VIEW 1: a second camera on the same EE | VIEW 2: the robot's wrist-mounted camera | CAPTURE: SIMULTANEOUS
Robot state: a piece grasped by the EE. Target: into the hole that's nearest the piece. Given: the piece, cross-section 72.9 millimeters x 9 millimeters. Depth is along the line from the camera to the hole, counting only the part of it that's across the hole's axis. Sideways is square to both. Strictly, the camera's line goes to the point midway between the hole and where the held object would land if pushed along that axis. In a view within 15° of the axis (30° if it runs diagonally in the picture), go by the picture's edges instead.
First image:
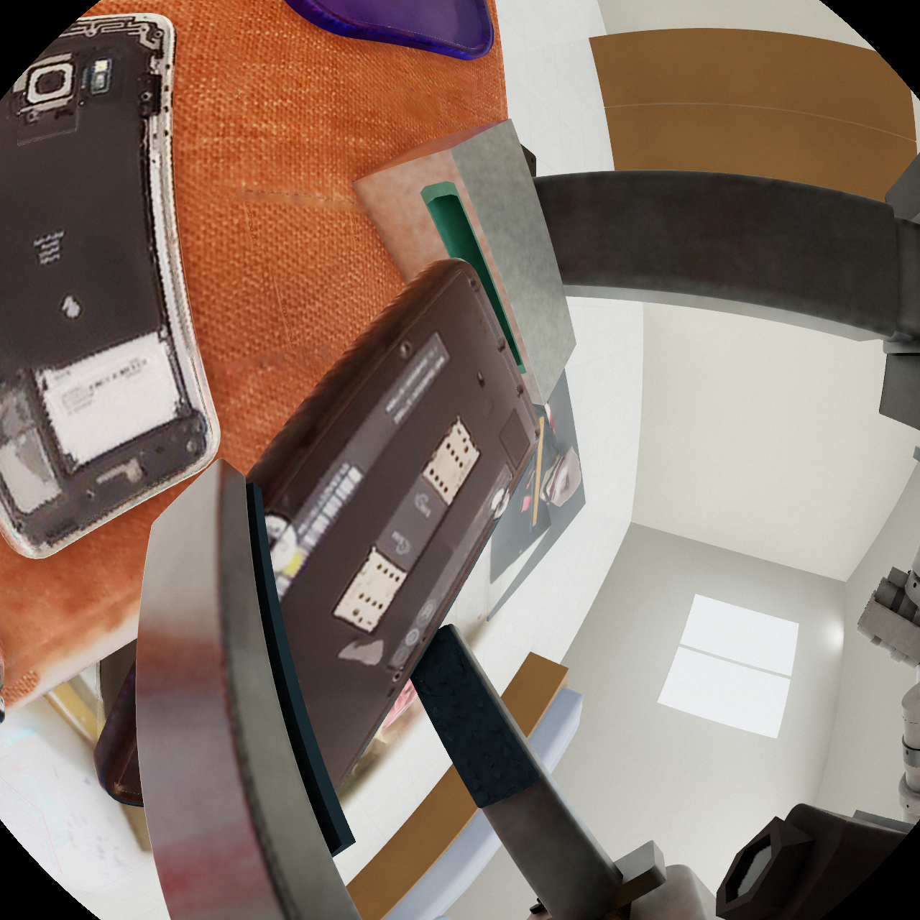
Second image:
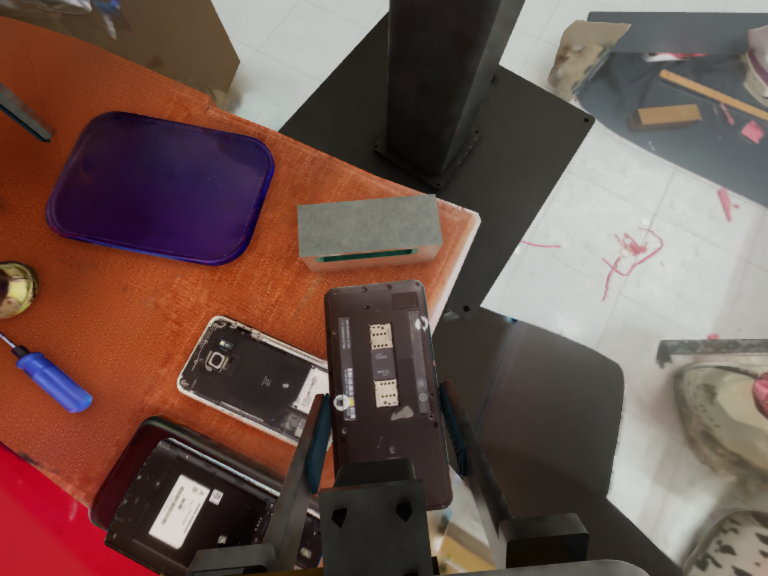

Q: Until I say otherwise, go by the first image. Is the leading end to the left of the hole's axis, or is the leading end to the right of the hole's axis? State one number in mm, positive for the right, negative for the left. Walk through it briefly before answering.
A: Leading end at (502, 354), hole at (479, 289)
Gap along the axis ≈ 30.8 mm
Pushed straight in, it lands at (540, 296)
Its miss has a component of 52.4 px to the right
Scale that way ≈ 2.83 px/mm
Offset = 52.4 / 2.83 = 18.5 mm
Answer: 18.5

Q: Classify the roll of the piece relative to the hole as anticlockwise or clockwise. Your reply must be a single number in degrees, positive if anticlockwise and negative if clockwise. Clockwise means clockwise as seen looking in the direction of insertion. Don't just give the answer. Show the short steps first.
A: Across its leading end, its midline runs from (489, 353) to (515, 354)
Matched to the hole, that would run from (489, 352) to (515, 355)
So it's rolled about 2° anticlockwise
Answer: 2

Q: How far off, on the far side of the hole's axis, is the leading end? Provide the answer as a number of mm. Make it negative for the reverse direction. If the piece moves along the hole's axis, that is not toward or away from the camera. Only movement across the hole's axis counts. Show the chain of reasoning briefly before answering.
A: The first image: leading end at (502, 354), hole at (479, 289)
The second image: leading end at (373, 284), hole at (366, 255)
Let g be the gap along the axis, d the offset away from the first image's camera, and s the offset to the right in the first image
s ≈ 18.5 mm
In the first image it looks 10.7 mm out along the axis: 0.72 g + 0.69 d - 0.06 s = 10.7
In the second image it looks 2.8 mm across the axis (right is positive): 0.7 d + 0.71 s = 2.8
Solving: g = 30.6 mm, d = -14.8 mm
Answer: -14.8
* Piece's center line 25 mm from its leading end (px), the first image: (461, 416)
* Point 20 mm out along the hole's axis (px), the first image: (453, 321)
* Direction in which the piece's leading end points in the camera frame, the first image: [0.48, -0.79, 0.38]
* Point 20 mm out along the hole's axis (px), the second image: (368, 278)
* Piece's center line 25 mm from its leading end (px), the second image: (376, 318)
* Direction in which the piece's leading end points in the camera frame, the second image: [-0.11, -0.97, 0.21]
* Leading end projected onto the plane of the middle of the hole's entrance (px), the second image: (369, 245)
